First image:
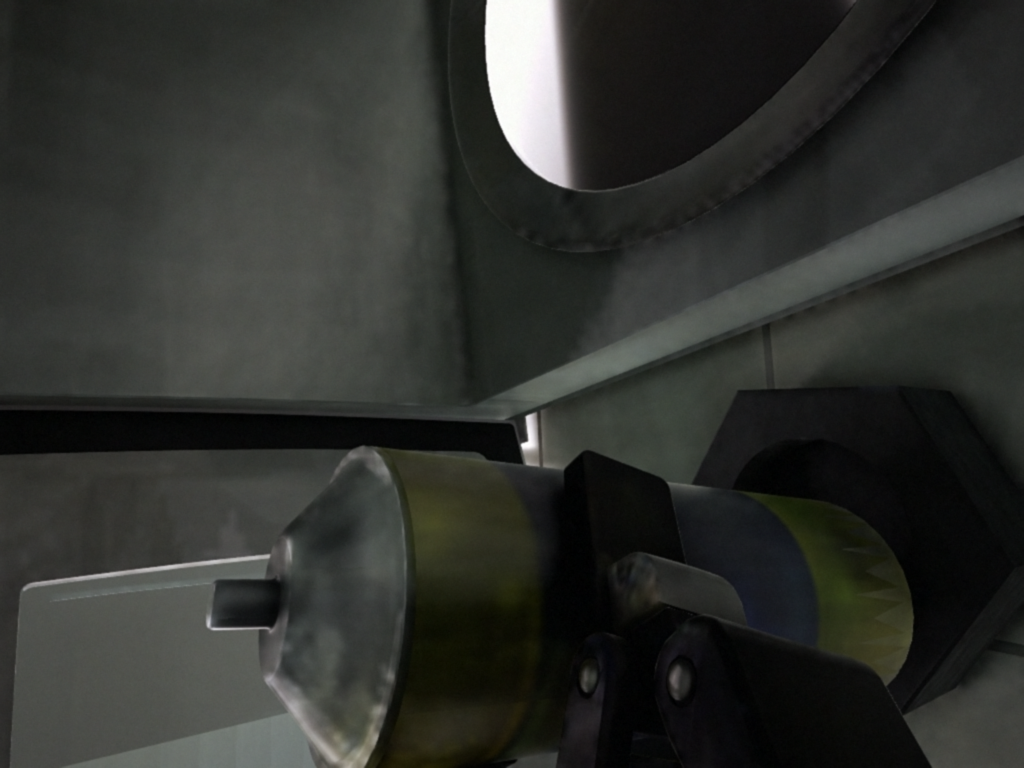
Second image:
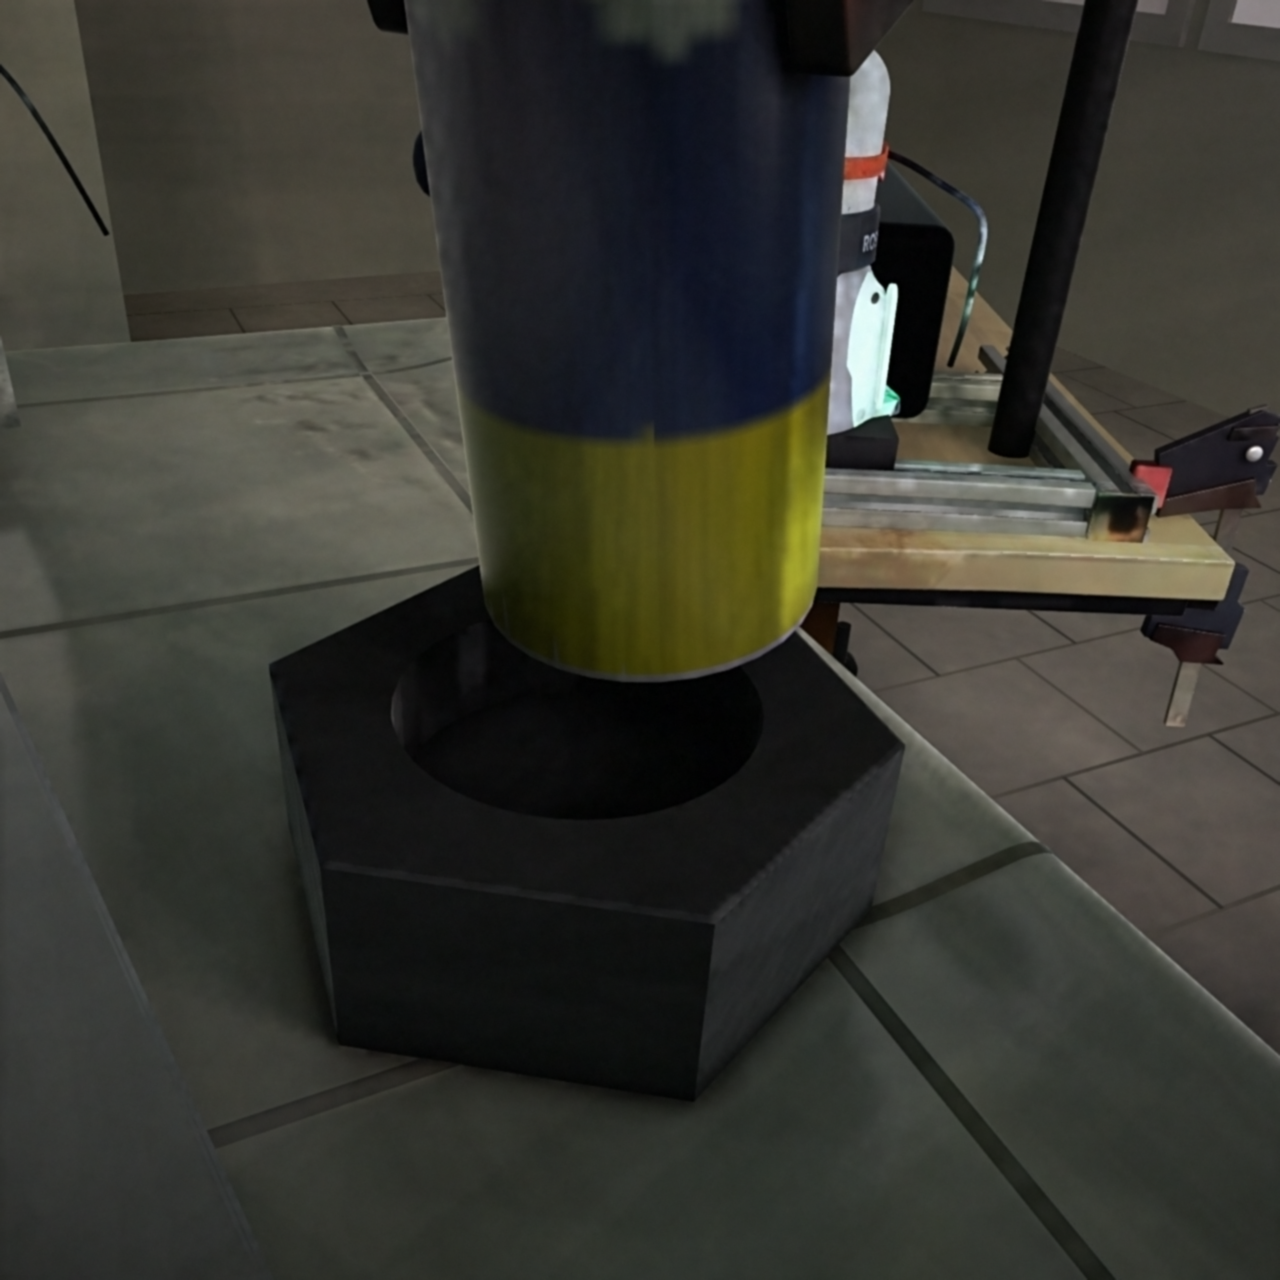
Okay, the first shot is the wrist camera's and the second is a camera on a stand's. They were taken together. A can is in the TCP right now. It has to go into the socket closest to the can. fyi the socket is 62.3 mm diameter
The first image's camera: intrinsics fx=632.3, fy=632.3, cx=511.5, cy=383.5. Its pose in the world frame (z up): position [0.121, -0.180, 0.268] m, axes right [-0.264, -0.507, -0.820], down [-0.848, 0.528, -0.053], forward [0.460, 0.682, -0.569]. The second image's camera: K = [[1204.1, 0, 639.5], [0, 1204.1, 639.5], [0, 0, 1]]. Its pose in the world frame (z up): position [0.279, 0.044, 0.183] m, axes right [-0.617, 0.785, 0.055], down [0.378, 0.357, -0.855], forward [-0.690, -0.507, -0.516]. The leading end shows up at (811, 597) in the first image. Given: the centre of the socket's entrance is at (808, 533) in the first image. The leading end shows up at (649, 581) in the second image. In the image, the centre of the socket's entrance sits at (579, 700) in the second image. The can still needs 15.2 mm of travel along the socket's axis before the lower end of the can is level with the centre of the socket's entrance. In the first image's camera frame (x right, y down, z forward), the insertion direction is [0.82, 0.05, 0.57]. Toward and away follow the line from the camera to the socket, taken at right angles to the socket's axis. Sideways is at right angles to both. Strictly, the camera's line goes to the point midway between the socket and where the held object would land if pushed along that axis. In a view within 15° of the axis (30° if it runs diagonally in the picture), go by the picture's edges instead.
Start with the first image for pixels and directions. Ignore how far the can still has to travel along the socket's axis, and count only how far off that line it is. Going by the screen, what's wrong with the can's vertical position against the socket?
It's low

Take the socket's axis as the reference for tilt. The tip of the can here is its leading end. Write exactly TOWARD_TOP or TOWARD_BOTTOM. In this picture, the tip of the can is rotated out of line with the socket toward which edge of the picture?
TOWARD_BOTTOM

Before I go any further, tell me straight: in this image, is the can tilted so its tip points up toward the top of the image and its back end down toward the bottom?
No

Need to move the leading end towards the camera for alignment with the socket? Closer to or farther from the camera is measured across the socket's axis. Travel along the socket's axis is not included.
No

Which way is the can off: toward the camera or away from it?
Toward the camera, 3.5 mm.

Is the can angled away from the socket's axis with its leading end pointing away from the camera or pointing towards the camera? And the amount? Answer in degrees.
Towards, 1°
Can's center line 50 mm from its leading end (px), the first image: (695, 598)
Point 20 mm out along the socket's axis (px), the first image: (772, 538)
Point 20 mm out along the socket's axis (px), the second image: (582, 597)
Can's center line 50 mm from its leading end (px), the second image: (639, 302)
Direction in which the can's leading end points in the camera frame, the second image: [0.03, 0.80, 0.59]
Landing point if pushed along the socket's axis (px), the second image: (644, 656)
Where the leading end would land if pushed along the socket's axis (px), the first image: (838, 590)

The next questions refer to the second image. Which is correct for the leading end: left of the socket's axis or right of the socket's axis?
Right
